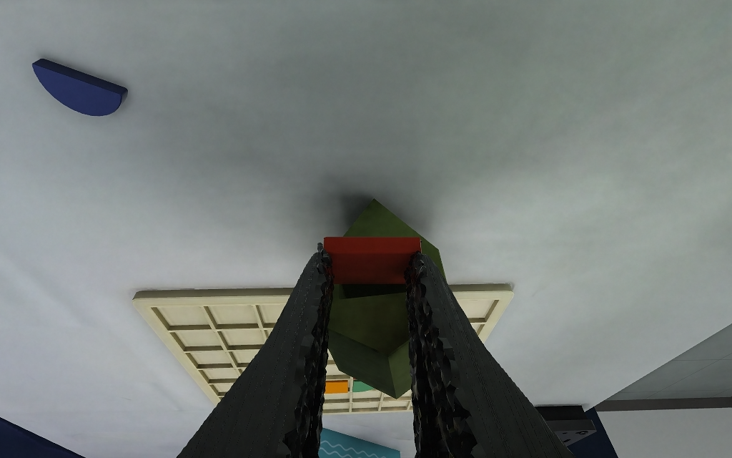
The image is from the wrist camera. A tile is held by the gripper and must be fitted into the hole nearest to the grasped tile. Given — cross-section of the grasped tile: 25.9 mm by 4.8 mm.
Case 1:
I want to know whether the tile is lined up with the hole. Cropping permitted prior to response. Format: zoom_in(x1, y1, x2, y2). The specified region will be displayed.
zoom_in(290, 180, 500, 390)
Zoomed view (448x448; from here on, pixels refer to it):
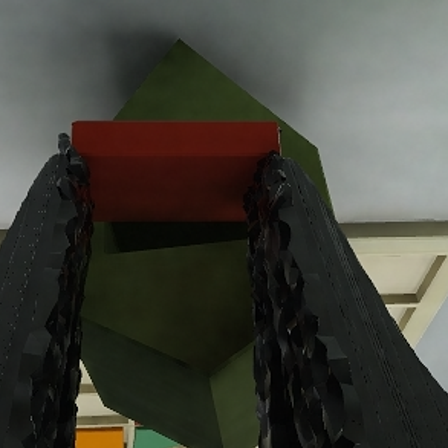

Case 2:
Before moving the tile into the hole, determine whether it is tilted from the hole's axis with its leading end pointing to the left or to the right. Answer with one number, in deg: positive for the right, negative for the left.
-7

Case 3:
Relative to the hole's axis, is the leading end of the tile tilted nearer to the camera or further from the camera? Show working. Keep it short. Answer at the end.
Leading end at [166, 207]
20 mm back along its center line: [173, 156]
If it were straight, that would be at [147, 120]
The difference has a component of 34.7 px nearer to the camera
At about 5.61 px/mm, that's 34.7 / 5.61 = 6.2 mm
Its tail end leans asin(6.2 / 20) = 18° that way, so its leading end points further from the camera
Final answer: Further
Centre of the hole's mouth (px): [195, 221]
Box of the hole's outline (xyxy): [103, 189, 292, 254]
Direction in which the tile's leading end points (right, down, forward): [-0.04, 0.46, 0.89]
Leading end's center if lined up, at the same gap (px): [190, 197]
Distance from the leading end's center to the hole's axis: 4.1 mm
